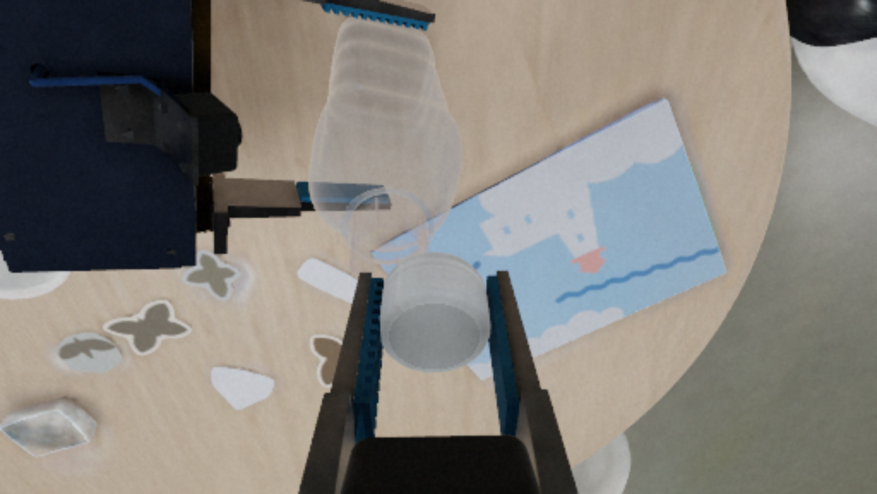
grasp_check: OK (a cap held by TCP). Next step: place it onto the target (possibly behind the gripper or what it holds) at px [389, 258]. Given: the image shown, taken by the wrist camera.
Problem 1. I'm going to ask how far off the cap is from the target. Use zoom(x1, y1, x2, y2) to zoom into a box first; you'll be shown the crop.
zoom(290, 110, 550, 370)
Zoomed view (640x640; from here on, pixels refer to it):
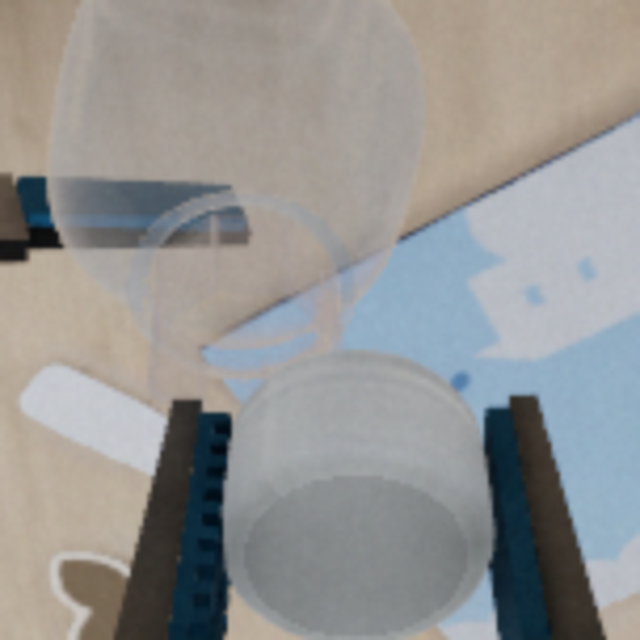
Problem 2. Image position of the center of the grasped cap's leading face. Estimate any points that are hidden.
(355, 442)
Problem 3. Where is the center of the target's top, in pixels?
(244, 363)
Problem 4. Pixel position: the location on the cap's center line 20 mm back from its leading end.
(356, 549)
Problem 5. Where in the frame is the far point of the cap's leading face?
(361, 531)
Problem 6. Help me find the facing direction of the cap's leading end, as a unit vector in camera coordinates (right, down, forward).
[-0.01, -0.56, 0.83]
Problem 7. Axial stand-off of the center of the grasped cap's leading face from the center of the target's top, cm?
1.26 cm
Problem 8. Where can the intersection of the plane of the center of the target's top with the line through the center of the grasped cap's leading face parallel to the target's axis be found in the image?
(346, 383)
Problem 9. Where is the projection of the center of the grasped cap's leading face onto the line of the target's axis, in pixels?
(247, 422)
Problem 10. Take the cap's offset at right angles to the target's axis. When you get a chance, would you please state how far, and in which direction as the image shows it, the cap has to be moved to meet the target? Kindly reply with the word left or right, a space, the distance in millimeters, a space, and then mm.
left 13.6 mm
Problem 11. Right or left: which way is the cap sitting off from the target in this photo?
right
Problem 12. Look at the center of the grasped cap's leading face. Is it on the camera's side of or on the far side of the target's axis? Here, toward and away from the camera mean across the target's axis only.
far side
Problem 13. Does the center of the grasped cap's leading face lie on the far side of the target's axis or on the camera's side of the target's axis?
far side
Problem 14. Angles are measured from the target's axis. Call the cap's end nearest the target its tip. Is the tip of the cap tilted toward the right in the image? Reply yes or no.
yes
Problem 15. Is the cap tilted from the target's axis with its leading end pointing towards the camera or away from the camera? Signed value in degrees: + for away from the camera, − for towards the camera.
2
